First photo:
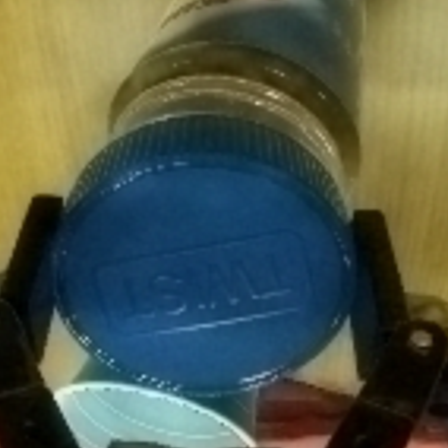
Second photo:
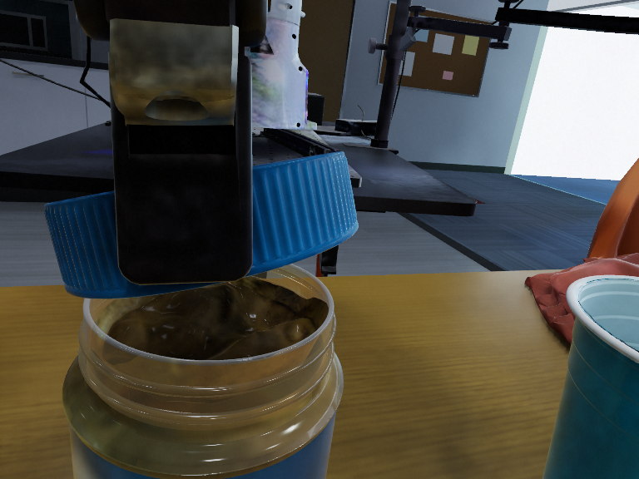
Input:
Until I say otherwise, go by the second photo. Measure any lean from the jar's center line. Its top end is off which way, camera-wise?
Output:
Away from the camera.

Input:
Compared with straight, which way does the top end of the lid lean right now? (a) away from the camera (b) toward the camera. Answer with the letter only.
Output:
a

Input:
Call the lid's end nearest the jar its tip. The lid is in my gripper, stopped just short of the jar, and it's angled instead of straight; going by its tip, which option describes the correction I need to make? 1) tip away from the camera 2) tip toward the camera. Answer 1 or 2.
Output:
1

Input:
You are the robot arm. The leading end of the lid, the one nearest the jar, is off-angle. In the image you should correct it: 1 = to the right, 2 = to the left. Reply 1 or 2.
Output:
2

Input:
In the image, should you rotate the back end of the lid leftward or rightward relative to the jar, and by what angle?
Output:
Rightward, 15°

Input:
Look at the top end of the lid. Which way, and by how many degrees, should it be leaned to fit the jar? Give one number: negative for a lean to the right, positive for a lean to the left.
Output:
-15°
